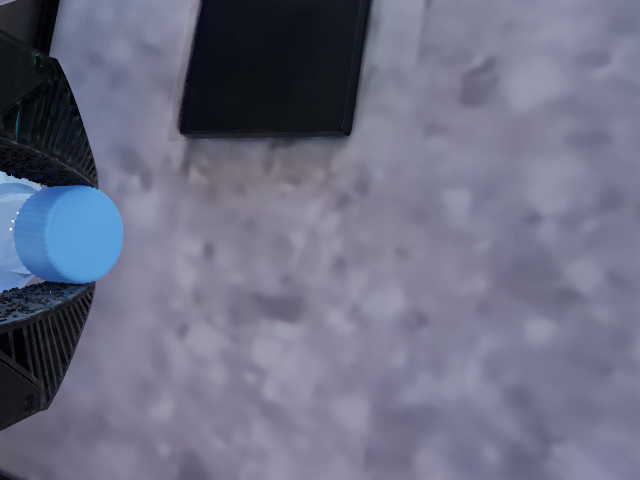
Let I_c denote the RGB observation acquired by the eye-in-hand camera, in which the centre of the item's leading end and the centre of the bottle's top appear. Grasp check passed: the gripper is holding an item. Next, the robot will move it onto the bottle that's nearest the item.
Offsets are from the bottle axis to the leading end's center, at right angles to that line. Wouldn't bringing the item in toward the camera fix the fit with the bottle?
Yes

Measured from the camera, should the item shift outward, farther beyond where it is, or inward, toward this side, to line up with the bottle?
Inward

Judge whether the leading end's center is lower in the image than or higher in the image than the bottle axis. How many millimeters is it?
1 mm higher

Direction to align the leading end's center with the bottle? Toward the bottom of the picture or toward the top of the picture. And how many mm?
1 mm down

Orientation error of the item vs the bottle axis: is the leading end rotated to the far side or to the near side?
near side

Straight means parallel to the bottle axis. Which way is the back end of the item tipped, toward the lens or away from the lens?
Away from the lens

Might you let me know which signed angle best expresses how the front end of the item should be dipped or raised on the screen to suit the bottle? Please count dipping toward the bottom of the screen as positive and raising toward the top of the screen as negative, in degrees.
-4°

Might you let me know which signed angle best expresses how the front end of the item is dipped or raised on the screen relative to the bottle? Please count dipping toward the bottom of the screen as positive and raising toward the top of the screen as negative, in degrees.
+4°
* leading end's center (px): (57, 234)
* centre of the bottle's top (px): (32, 234)
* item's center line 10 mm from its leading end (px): (79, 234)
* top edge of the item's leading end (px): (61, 187)
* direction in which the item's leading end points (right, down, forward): [-0.88, -0.02, 0.47]
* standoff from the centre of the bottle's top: 5 mm
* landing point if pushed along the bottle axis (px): (47, 233)
